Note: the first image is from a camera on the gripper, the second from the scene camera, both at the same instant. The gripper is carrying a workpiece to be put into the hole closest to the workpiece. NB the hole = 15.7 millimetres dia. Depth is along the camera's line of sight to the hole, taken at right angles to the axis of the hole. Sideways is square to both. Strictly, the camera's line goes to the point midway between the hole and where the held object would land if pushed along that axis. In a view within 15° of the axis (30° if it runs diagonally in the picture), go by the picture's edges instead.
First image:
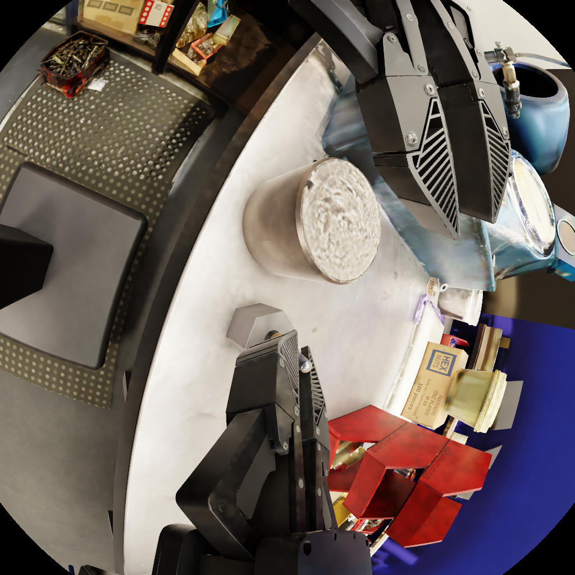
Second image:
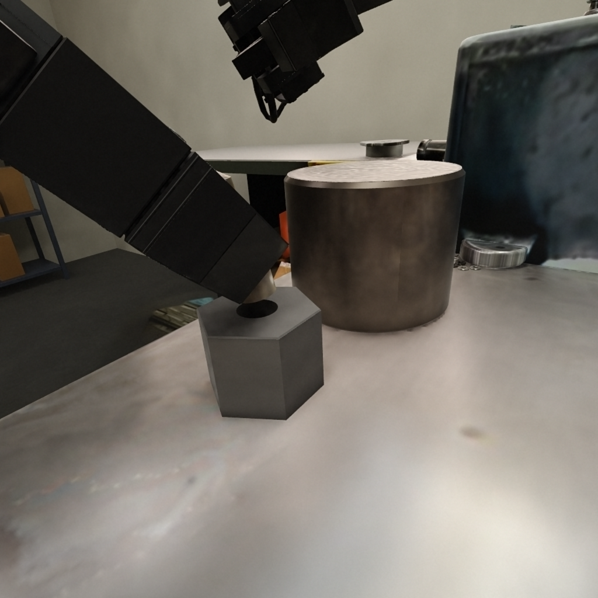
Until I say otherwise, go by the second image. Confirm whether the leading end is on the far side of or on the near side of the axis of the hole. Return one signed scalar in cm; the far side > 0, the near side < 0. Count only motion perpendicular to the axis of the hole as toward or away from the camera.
0.01
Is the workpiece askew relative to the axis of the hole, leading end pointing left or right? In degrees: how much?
right, 11 deg
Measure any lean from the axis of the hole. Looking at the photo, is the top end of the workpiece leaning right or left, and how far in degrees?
Left, 11°
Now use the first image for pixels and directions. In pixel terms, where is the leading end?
x=277, y=341
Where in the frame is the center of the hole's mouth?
x=272, y=340
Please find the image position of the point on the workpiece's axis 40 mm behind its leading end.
x=305, y=365
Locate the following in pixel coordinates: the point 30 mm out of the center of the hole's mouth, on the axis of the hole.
x=297, y=352
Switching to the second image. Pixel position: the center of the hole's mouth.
x=257, y=308
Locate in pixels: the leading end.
x=256, y=293
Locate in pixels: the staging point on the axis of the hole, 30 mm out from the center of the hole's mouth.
x=247, y=230
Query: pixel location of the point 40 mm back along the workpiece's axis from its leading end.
x=220, y=185
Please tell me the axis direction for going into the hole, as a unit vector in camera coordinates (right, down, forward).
[0.06, 0.90, 0.42]
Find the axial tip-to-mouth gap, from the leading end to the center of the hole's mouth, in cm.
0.62 cm
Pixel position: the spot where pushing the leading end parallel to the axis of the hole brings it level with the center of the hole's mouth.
x=258, y=308
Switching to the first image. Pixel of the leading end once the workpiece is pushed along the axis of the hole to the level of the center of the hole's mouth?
x=273, y=339
